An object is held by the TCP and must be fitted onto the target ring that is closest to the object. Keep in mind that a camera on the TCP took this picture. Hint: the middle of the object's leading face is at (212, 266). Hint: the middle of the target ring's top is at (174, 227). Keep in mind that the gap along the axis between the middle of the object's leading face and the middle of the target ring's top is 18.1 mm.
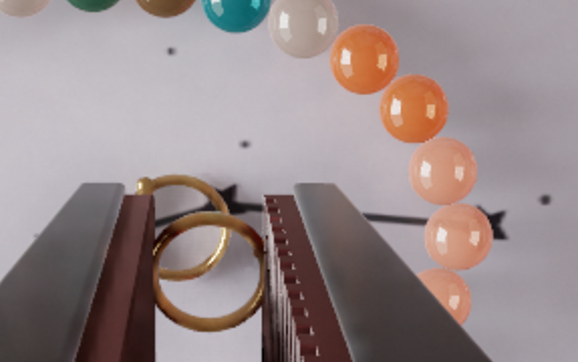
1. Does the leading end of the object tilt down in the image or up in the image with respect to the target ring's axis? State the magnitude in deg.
7.1 deg up

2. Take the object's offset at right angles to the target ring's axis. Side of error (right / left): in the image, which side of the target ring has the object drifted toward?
Right

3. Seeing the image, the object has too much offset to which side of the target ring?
The right
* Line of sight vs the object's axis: 20.9 deg
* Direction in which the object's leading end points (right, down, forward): [-0.03, -0.33, 0.94]
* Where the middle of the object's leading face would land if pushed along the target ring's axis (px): (212, 229)
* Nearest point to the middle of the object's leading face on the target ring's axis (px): (169, 264)
